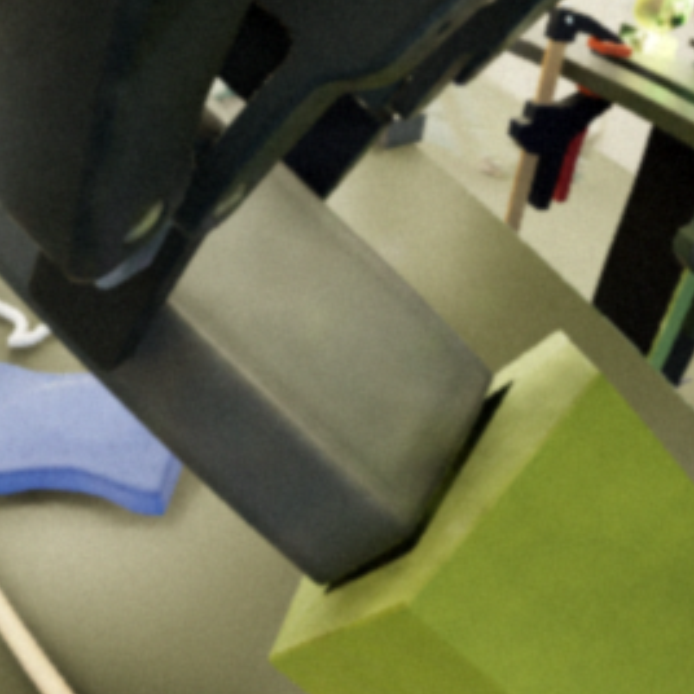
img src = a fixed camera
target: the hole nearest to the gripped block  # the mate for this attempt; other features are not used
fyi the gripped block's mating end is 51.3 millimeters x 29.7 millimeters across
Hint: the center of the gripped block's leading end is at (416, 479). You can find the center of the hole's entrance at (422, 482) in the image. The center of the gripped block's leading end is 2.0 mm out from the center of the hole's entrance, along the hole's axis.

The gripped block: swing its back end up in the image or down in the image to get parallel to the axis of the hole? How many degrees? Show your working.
Leading end at (416, 479)
50 mm back along its center line: (230, 301)
If it were straight, that would be at (233, 298)
The difference has a component of 3.7 px down in the image
At about 5.28 px/mm, that's 3.7 / 5.28 = 0.7 mm
Its back end leans asin(0.7 / 50) = 1° that way, so its leading end points up in the image
Final answer: up, 1°
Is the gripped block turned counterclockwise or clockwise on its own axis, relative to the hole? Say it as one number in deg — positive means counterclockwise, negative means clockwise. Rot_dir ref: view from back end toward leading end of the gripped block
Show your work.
Across its leading end, its midline runs from (374, 507) to (464, 447)
Matched to the hole, that would run from (376, 505) to (463, 449)
So it's rolled about 3° counterclockwise
Final answer: 3
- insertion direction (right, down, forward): [0.69, 0.69, 0.23]
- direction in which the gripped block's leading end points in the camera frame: [0.69, 0.68, 0.25]
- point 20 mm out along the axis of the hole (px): (351, 413)
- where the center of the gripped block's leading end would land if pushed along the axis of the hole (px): (423, 486)
